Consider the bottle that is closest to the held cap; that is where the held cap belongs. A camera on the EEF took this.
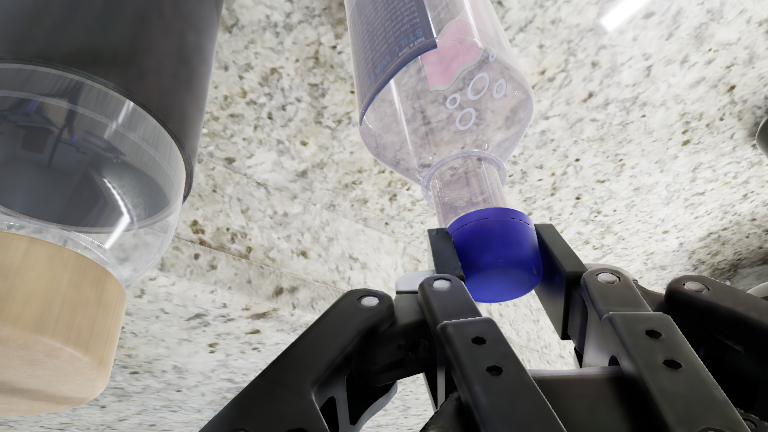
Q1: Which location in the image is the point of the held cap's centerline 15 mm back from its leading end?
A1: (495, 272)
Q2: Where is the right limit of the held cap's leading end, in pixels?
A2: (533, 225)
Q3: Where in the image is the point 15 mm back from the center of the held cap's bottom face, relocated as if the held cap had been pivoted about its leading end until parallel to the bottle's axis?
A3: (499, 271)
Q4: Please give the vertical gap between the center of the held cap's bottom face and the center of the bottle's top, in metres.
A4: 0.0047 m
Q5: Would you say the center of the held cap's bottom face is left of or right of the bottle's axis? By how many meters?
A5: Right, 0.0033 m
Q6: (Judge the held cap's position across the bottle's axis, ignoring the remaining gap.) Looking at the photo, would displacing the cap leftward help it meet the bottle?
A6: Yes
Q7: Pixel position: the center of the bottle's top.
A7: (476, 227)
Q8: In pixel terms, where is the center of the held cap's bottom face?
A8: (488, 233)
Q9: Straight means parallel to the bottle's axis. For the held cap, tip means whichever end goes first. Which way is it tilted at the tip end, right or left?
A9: right
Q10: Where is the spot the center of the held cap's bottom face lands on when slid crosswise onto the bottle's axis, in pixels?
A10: (479, 238)
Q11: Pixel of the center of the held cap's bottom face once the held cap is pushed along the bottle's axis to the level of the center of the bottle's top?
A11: (485, 222)
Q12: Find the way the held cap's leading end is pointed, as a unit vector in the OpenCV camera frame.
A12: [-0.02, -0.80, 0.60]
